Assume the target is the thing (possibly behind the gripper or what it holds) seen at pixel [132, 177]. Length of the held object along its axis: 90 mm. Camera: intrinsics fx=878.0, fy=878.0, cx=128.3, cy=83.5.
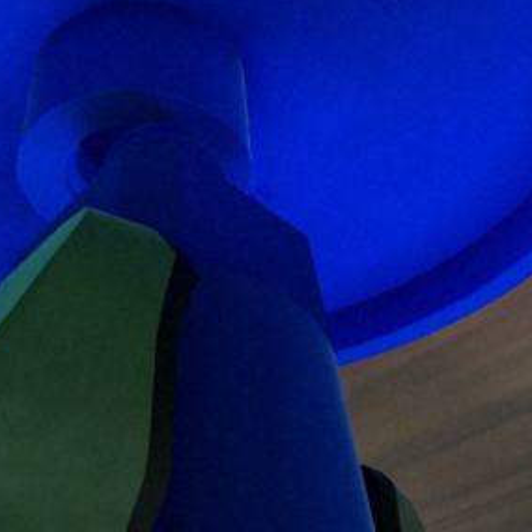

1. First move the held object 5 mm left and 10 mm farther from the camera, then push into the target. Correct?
No. Swing the held object's tail end 11° farther from the camera, pivoting on its leading end. Then make that move, and slide it straight in.
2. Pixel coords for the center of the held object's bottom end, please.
(163, 160)
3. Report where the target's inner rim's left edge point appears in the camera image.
(62, 175)
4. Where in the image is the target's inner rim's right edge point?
(202, 179)
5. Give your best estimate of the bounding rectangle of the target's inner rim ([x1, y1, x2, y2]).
[63, 127, 201, 222]
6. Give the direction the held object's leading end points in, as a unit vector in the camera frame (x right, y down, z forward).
[0.03, -0.51, 0.86]
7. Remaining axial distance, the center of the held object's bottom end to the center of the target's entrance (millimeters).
5 mm
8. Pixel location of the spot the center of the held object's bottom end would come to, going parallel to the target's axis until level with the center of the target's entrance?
(163, 138)
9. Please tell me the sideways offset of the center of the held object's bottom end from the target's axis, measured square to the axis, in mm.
12 mm
